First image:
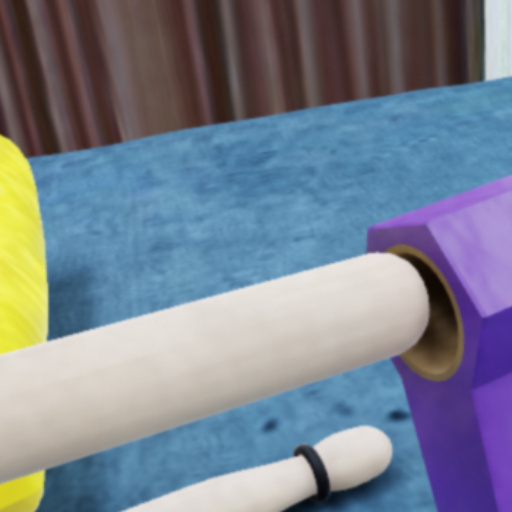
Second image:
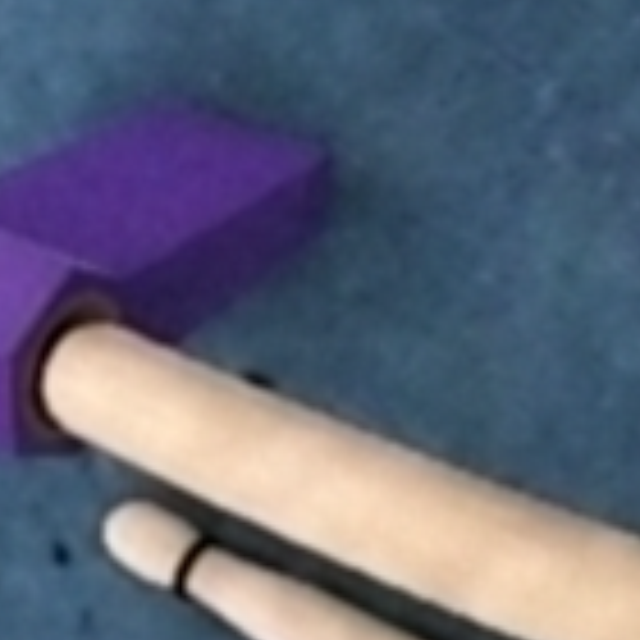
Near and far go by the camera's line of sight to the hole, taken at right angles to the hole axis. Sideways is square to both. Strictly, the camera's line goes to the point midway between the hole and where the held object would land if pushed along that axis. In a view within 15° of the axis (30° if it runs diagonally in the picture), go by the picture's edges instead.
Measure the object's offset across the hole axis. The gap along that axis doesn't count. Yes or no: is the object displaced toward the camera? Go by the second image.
Yes
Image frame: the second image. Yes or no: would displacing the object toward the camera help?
No
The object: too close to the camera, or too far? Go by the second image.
Too close
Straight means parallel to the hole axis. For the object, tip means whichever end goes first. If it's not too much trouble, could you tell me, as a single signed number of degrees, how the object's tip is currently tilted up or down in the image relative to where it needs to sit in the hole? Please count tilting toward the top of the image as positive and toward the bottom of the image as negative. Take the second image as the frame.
+2°
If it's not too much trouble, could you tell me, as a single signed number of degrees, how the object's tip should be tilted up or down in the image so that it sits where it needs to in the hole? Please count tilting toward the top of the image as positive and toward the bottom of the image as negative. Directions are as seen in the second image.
-2°
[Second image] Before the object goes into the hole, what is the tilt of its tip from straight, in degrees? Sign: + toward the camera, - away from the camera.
-5°
